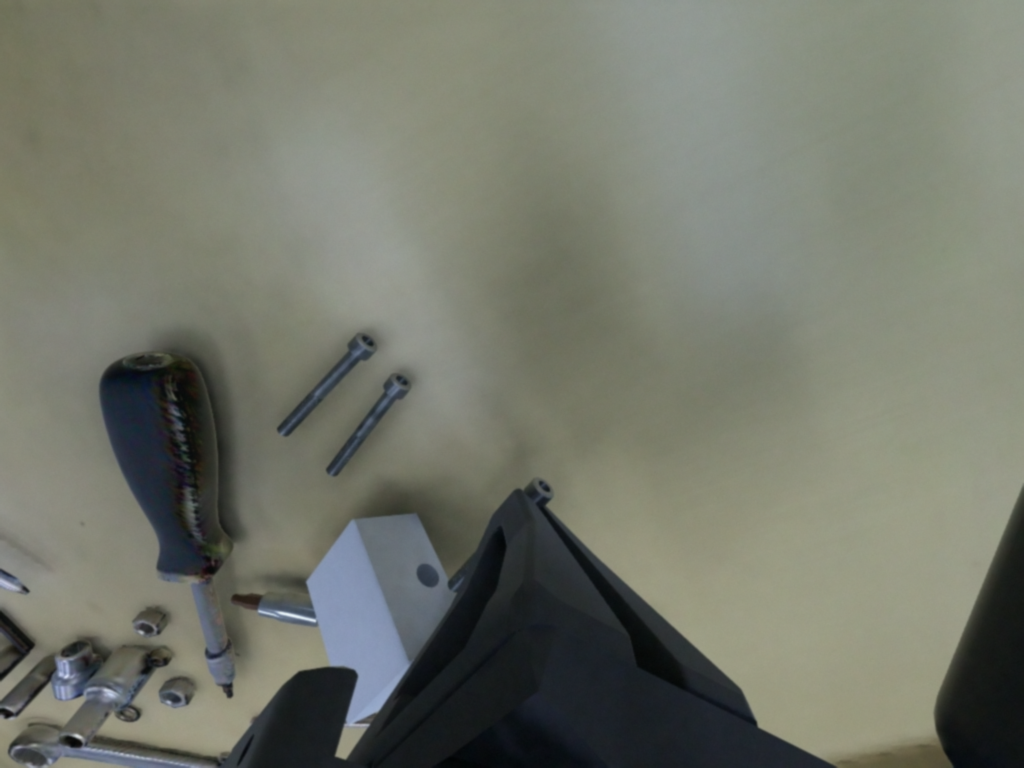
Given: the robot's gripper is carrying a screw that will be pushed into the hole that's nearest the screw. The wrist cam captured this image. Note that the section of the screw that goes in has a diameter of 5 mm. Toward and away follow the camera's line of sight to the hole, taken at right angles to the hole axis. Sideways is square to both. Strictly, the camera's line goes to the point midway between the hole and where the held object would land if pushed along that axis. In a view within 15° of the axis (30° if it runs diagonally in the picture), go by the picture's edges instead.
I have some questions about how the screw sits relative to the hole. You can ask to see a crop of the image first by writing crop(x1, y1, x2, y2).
crop(370, 530, 500, 660)
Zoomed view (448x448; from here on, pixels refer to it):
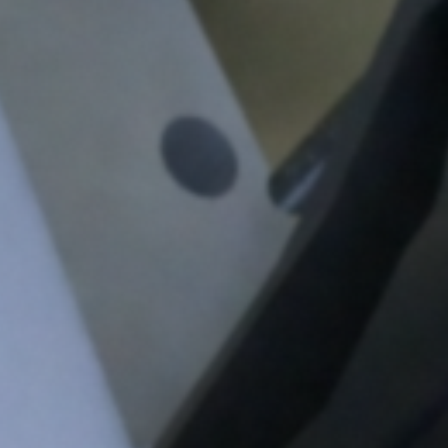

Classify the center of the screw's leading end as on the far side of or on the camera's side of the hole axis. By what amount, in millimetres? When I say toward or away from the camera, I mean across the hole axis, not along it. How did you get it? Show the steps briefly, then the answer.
Leading end at (285, 195), hole at (199, 156)
Gap along the axis ≈ 7.2 mm
Pushed straight in, it lands at (247, 236)
Its miss has a component of 20.4 px towards the camera
Scale that way ≈ 7.43 px/mm
Offset = 20.4 / 7.43 = 2.7 mm
Answer: camera's side, 2.7 mm

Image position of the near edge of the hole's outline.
(175, 181)
